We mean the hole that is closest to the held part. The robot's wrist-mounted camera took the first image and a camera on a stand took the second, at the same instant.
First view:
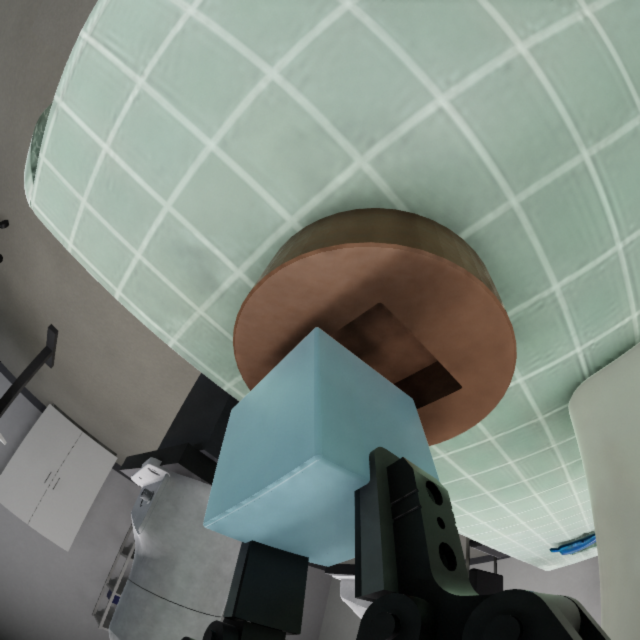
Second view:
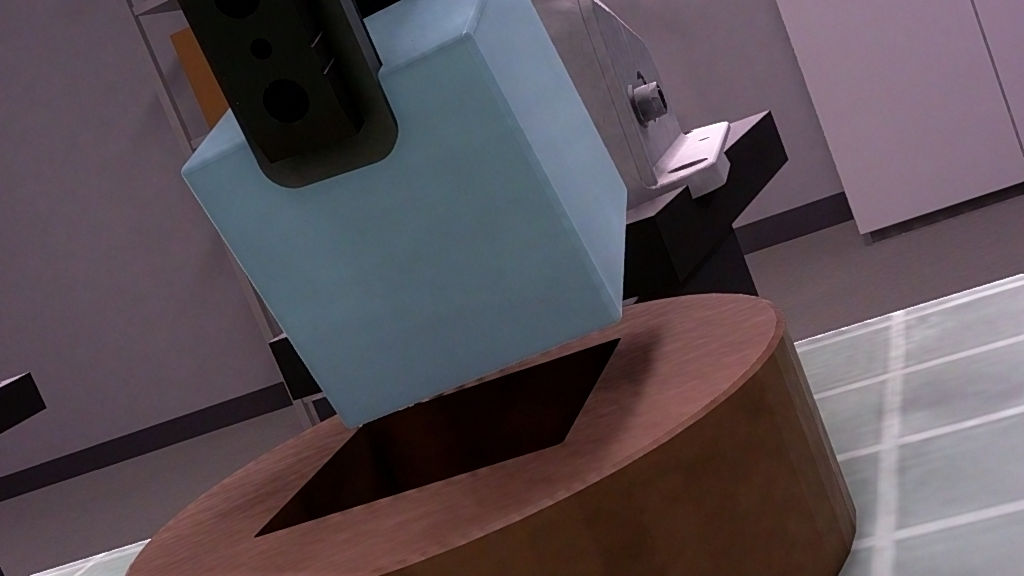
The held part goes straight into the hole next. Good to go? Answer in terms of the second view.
Not yet. Swing the held part's rear end 7 degrees right and 13 degrees farther from the camera, pivoting on its leading end. Turn it 2 degrees clockwise, as seen from its rear end. Shift the held part 16 mm left and 7 mm closer to the camera. Then push it straight in.
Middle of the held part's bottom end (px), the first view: (321, 406)
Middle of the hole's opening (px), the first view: (371, 380)
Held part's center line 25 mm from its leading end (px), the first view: (323, 458)
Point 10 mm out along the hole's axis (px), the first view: (369, 399)
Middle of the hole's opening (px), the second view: (450, 430)
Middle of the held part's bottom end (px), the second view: (497, 304)
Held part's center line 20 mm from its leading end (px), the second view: (443, 210)
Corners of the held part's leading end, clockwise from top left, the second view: (398, 289), (628, 190), (623, 322), (347, 432)
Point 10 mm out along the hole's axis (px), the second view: (428, 377)
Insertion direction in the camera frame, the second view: [0.37, 0.92, 0.15]
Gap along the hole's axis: 16 mm
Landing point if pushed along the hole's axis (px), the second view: (530, 386)
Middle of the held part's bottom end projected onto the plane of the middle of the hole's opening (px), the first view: (329, 375)
